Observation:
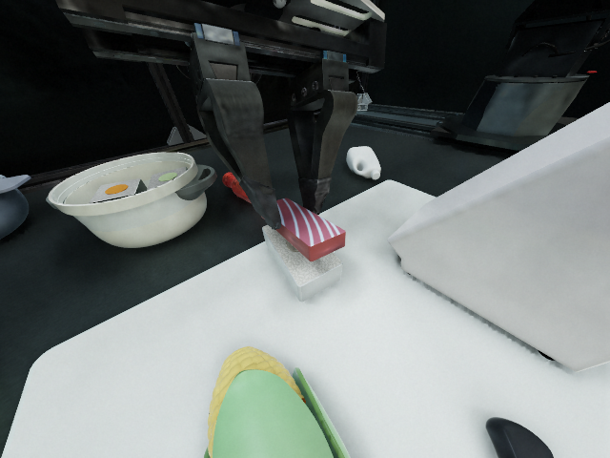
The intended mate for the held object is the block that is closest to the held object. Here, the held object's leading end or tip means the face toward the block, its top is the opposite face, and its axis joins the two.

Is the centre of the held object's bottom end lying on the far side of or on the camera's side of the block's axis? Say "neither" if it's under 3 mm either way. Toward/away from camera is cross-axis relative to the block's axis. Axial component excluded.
neither

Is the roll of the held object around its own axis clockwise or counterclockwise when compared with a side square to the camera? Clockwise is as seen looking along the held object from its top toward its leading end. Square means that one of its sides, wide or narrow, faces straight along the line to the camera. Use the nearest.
Counterclockwise

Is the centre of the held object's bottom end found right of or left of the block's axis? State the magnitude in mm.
0.0 mm

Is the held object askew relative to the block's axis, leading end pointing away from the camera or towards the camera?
Towards

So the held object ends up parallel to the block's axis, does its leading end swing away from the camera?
Yes

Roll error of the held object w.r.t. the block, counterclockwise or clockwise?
Counterclockwise

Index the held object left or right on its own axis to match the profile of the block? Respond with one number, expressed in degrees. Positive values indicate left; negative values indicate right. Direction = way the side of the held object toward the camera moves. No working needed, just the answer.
3

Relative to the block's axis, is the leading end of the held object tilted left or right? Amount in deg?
0°

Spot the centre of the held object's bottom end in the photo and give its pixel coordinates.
[296, 229]

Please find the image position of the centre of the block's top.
[297, 242]

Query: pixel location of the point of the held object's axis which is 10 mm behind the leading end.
[295, 216]

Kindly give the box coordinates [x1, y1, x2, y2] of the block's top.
[260, 212, 344, 287]

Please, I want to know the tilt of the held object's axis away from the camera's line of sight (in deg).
61

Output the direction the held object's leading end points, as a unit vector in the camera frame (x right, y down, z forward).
[0.06, 0.87, 0.49]

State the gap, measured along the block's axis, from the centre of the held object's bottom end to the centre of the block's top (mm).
13.9

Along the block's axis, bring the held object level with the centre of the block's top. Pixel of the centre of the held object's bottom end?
[297, 242]

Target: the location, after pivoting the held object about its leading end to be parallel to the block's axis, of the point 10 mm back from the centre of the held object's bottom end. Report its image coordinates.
[295, 218]
